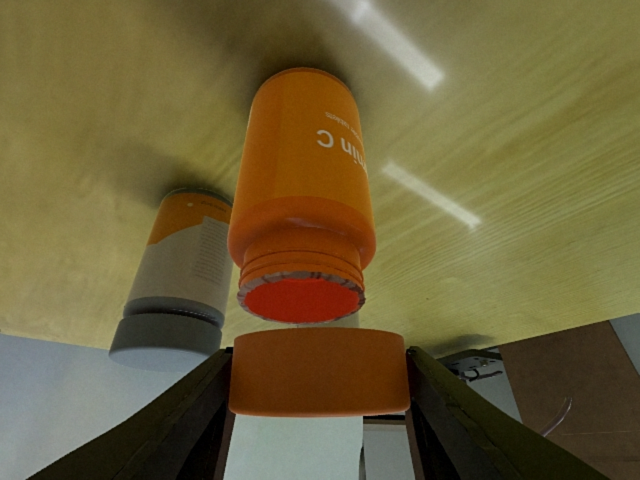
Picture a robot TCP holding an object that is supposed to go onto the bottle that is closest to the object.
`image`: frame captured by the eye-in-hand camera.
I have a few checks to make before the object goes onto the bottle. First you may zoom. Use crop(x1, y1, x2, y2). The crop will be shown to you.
crop(170, 190, 460, 480)
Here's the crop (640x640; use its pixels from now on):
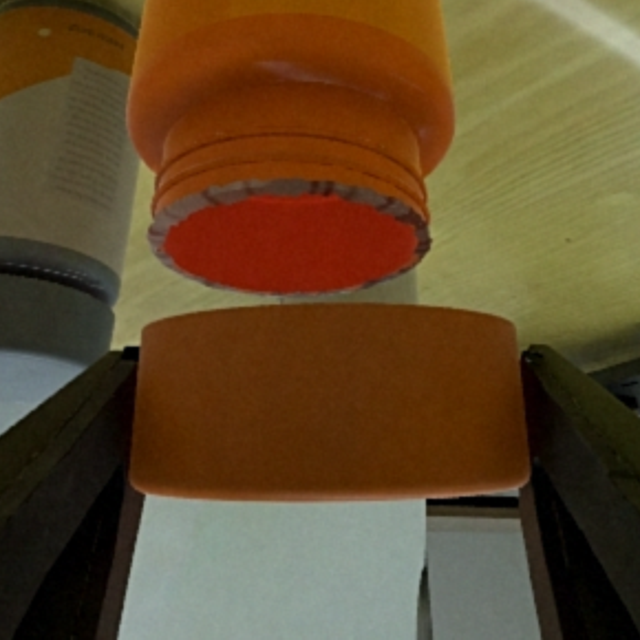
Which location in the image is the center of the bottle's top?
(291, 251)
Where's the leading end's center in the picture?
(328, 332)
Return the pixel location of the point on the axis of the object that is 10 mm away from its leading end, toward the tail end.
(329, 410)
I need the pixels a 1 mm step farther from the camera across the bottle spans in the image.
2.8
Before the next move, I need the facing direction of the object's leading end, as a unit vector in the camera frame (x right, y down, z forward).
[-0.01, -0.91, 0.42]
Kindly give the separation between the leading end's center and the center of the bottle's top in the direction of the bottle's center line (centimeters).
1.07
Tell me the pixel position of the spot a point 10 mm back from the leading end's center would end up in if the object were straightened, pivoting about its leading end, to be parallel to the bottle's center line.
(330, 409)
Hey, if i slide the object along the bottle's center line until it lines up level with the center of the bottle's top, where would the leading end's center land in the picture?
(327, 258)
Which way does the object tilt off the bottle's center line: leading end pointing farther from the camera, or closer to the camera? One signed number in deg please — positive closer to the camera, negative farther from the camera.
10
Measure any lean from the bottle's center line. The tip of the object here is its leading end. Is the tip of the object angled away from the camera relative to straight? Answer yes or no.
no
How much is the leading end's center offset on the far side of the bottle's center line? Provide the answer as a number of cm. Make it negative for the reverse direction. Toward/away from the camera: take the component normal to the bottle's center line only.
0.28
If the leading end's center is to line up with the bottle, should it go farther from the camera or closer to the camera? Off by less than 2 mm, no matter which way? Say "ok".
Closer
